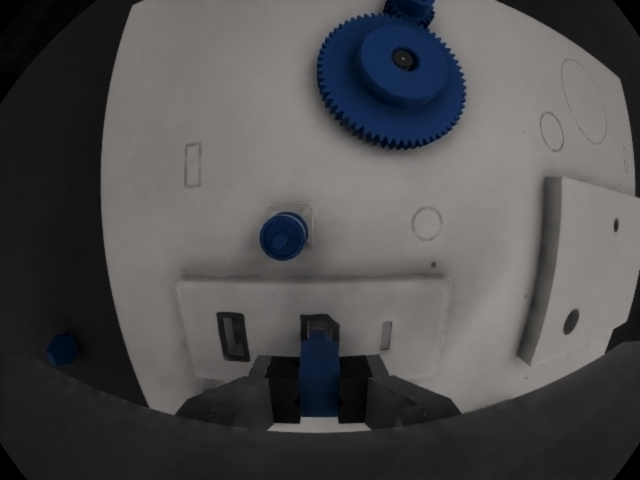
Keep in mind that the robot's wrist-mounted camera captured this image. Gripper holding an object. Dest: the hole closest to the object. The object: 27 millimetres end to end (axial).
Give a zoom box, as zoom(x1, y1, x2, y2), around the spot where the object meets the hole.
zoom(250, 290, 370, 410)
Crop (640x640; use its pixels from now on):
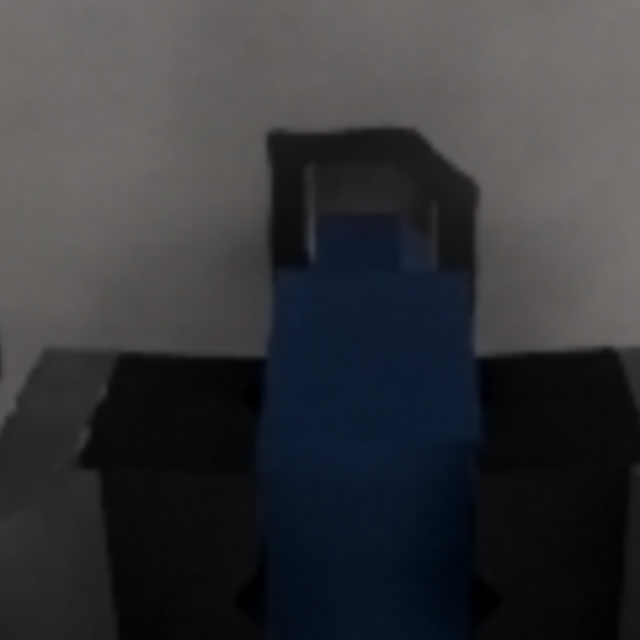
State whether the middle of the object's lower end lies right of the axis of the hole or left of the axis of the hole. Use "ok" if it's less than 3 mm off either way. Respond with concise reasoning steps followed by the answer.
Leading end at (370, 307), hole at (373, 268)
Gap along the axis ≈ 5.6 mm
Pushed straight in, it lands at (370, 269)
Its miss has a component of 2.7 px left
Scale that way ≈ 13.04 px/mm
Offset = 2.7 / 13.04 = 0.2 mm
=> ok
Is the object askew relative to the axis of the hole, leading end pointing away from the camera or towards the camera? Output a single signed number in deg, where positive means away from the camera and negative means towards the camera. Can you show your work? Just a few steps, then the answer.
If it were straight, the object would be seen about 32° from end-on
It's seen about 36° from end-on
Its back end leans 36 - 32 = 4° away from the camera, so its leading end points towards the camera
=> -4
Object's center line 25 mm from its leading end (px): (370, 549)
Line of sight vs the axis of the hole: 31°
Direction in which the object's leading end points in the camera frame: [0.00, -0.22, 0.98]
